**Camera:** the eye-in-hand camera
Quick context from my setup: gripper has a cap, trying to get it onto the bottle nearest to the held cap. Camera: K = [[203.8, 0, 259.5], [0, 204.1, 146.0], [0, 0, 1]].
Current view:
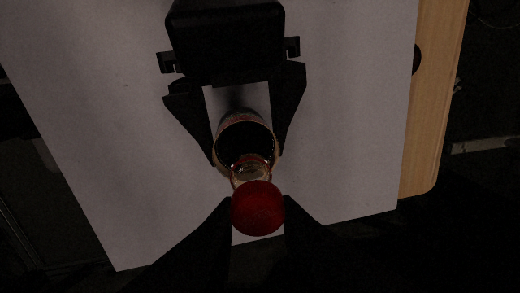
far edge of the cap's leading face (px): [261, 221]
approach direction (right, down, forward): [-0.13, -0.33, 0.93]

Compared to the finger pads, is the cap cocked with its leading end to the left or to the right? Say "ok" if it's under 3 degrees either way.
ok
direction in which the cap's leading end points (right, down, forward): [-0.04, -0.41, 0.91]

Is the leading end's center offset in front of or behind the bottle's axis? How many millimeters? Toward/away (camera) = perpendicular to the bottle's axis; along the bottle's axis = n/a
in front, 2 mm

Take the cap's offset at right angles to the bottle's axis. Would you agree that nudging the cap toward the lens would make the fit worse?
Yes
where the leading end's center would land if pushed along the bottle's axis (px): [253, 184]
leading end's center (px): [257, 201]
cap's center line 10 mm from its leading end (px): [257, 214]

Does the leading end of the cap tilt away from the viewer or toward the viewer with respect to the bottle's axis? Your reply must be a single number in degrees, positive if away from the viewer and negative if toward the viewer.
-4

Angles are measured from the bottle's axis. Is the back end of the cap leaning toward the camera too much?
No
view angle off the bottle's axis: 31 degrees

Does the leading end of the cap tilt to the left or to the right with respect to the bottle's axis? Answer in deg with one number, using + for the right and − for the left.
6

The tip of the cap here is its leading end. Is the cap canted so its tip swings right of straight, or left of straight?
Right
